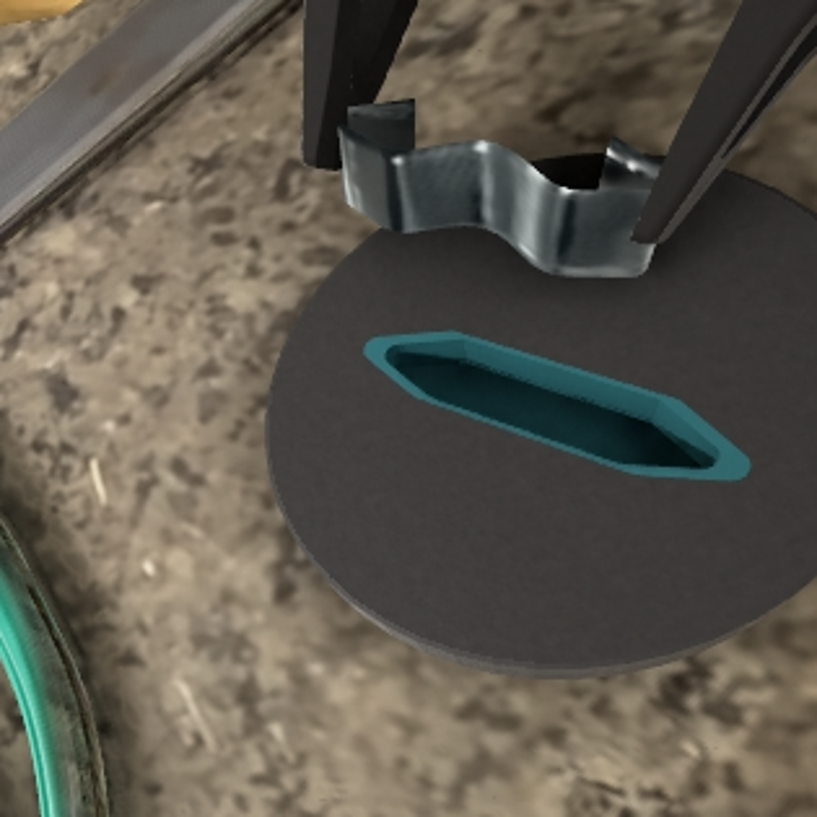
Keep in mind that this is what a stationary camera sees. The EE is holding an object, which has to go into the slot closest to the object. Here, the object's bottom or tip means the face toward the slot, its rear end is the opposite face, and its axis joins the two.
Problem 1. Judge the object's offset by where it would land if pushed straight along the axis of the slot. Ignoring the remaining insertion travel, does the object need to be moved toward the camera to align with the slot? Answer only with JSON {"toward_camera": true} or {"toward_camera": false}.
{"toward_camera": true}
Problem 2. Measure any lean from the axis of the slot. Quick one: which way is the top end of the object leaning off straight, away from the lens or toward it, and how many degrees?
Away from the lens, 7°
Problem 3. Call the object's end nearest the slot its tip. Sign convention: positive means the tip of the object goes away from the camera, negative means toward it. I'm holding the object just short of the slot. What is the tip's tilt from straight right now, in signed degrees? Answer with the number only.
-7
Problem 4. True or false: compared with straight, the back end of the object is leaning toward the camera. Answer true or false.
false
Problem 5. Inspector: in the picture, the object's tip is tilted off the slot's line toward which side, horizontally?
Left
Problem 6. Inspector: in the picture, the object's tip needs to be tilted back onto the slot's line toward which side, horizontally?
Right
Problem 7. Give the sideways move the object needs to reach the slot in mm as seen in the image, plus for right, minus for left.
+8 mm
